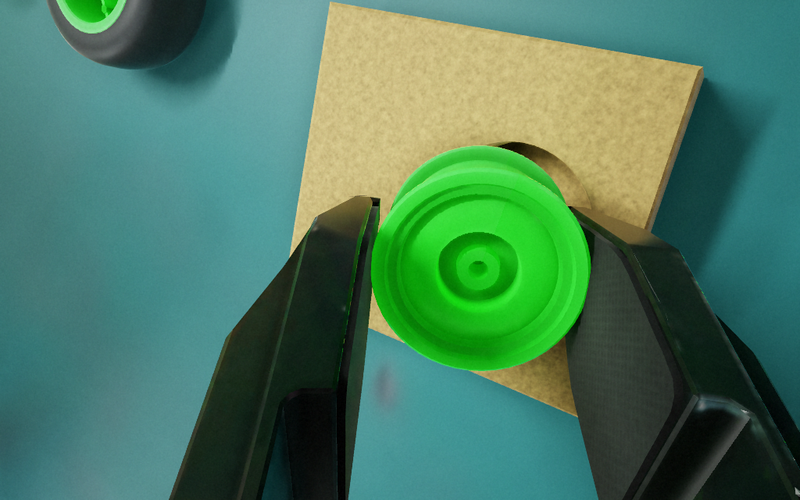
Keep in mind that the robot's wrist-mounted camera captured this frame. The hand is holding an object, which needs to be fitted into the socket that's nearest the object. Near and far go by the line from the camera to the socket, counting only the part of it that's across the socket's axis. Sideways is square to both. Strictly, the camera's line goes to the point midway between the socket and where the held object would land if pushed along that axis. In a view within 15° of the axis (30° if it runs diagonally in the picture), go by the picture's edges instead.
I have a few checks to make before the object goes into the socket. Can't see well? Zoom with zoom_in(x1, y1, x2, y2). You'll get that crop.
zoom_in(360, 0, 760, 400)
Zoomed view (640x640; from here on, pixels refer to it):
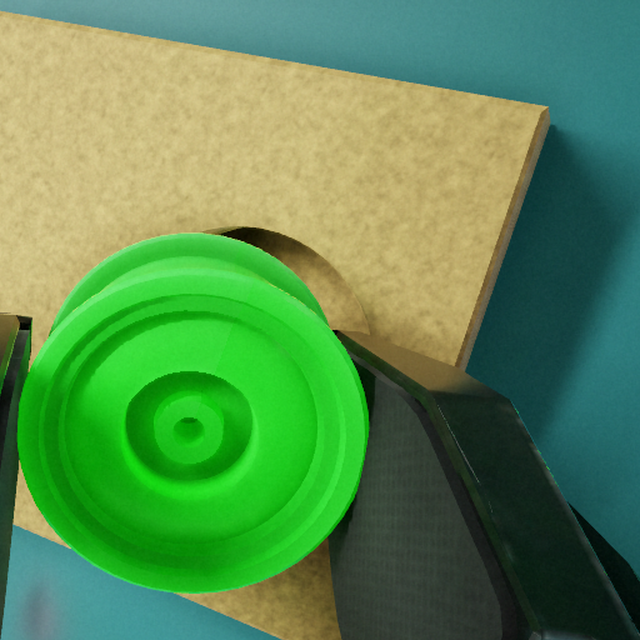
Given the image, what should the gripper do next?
Swing the object's rear end 16.8° up in the image and 14.9° farther from the camera, pivoting on its leading end. Move the object 0.8 mm down in the image and 1.4 mm closer to the camera. Then slide it straight in.
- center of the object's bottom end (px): (187, 377)
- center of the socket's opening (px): (233, 363)
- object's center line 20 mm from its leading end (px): (189, 440)
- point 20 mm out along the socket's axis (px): (178, 388)
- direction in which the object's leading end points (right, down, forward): [0.12, -0.33, 0.94]
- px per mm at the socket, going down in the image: 7.8
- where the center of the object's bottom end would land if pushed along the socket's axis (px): (221, 362)
